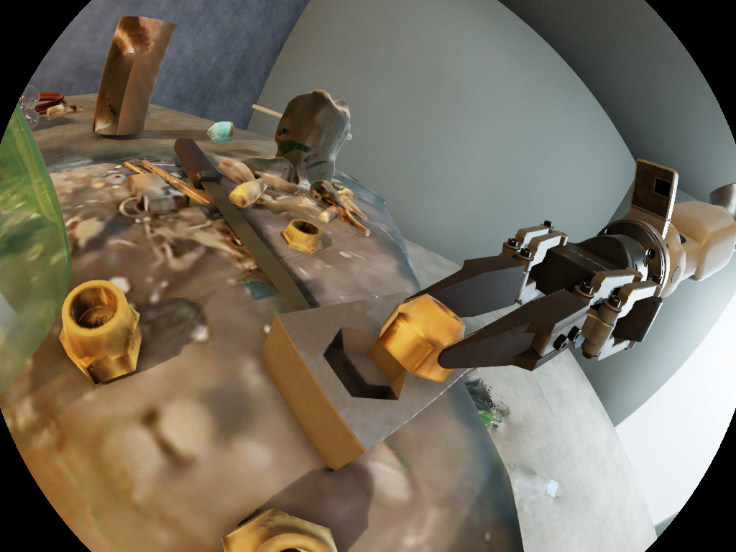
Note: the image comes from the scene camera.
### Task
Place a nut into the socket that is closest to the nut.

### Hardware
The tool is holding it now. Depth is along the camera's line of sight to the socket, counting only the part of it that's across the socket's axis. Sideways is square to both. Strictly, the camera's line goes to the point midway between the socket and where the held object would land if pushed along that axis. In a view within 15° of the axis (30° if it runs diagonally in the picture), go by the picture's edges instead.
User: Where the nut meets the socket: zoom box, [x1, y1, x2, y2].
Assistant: [290, 250, 510, 470]
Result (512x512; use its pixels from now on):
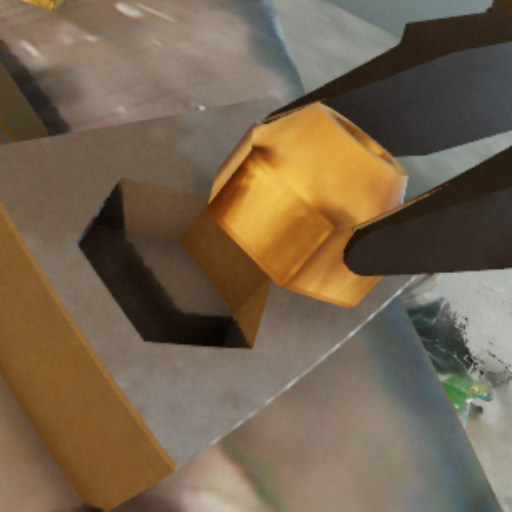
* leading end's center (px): (278, 241)
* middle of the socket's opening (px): (183, 260)
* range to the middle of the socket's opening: 8.2 cm
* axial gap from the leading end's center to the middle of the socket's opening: 4.2 mm
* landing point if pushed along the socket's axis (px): (262, 259)
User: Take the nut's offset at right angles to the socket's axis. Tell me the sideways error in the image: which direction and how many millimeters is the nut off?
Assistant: Right, 8.0 mm
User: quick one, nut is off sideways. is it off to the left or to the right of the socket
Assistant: to the right
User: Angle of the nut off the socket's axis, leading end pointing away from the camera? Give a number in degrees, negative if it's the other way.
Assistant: -18
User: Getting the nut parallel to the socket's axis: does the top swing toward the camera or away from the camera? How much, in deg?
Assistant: toward, 18°
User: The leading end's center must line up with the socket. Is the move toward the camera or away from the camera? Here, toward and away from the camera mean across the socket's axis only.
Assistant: toward
